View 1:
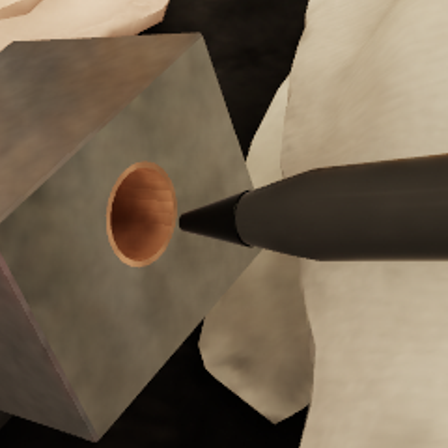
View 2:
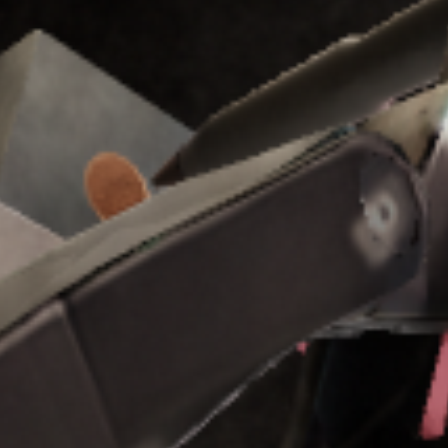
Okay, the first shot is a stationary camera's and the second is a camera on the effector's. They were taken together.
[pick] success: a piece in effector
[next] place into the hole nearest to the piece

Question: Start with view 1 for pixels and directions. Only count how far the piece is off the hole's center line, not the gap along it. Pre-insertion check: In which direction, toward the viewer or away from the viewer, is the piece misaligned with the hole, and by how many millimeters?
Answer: Toward the viewer, 1.8 mm

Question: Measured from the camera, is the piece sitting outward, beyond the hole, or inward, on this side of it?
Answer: Inward

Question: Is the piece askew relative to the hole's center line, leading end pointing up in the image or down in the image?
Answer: down

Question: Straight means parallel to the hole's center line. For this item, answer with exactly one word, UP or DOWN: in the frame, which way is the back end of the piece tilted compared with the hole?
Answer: UP
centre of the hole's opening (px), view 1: (142, 214)
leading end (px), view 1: (184, 222)
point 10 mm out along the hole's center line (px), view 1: (204, 221)
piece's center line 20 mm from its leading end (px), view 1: (327, 214)
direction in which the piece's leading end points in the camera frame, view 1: [-0.71, -0.03, 0.70]
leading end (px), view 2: (157, 182)
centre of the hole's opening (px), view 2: (117, 191)
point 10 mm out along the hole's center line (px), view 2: (157, 169)
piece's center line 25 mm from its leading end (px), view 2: (254, 132)
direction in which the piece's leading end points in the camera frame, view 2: [-0.63, 0.36, 0.68]
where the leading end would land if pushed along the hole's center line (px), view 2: (123, 200)
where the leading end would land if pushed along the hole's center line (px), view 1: (133, 216)

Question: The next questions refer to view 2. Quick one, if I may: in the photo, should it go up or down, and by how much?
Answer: Up, 1.8 mm

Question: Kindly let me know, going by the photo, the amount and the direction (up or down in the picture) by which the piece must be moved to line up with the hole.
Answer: Up, 1.8 mm
